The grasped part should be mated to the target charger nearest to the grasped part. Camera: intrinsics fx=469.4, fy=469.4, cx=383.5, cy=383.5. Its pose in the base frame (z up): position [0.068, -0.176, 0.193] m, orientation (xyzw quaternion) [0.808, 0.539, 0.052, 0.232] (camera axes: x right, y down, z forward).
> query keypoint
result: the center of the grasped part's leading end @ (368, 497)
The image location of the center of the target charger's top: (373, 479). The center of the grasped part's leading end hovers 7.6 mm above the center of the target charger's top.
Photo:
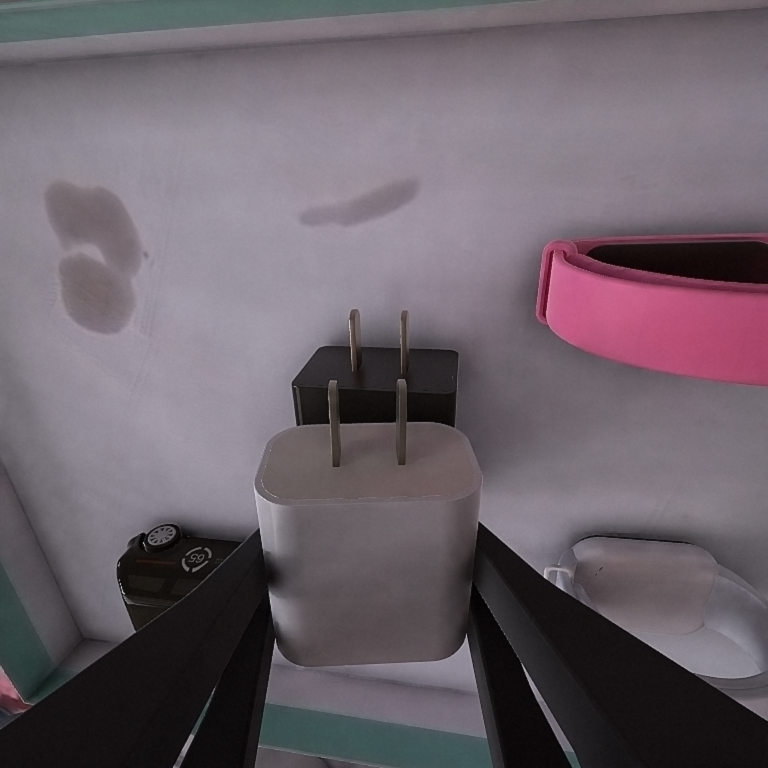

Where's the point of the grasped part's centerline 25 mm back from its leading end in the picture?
(371, 578)

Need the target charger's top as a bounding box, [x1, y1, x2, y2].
[291, 385, 454, 561]

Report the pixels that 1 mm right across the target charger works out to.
3.9

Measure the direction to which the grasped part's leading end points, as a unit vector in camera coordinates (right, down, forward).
[-0.05, -0.42, 0.91]

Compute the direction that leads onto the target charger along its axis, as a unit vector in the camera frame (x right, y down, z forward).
[0.17, -0.43, 0.89]

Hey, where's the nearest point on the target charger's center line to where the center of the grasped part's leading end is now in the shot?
(367, 498)

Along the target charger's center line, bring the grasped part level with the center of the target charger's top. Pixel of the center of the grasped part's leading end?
(374, 478)

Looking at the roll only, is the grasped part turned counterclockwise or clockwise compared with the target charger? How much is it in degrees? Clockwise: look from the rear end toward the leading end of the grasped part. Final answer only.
clockwise, 1 degree

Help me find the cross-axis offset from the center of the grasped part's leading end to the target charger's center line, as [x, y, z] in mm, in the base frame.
[0.1, -0.4, 0.0]

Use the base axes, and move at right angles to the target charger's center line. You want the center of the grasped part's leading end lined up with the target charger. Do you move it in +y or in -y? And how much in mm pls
0 mm

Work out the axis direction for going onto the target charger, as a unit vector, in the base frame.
[0.00, 0.00, -1.00]

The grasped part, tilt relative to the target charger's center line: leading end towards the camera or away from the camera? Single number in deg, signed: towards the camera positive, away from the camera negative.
-4

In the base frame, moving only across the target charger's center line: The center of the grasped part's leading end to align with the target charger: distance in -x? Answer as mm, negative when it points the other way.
0

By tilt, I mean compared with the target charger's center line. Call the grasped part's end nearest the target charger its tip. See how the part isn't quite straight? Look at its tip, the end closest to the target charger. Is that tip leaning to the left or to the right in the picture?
Left

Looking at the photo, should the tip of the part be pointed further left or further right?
It should be pointed further right.

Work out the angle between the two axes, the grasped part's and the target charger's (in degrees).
12 degrees
